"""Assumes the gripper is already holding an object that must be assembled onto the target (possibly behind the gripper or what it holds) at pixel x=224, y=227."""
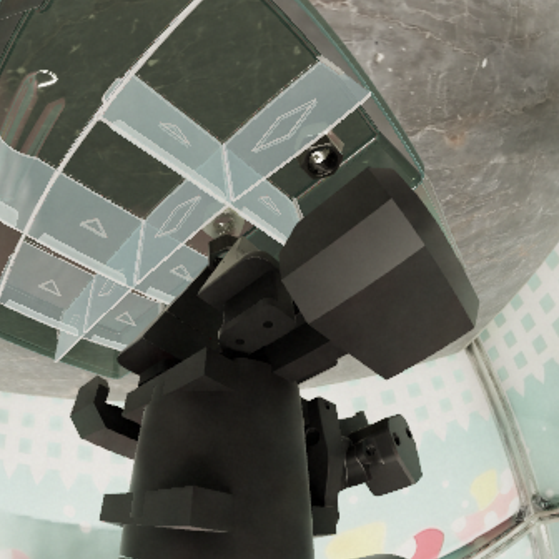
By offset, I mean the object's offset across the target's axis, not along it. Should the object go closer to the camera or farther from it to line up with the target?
Closer
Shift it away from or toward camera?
Toward
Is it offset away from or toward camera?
Away
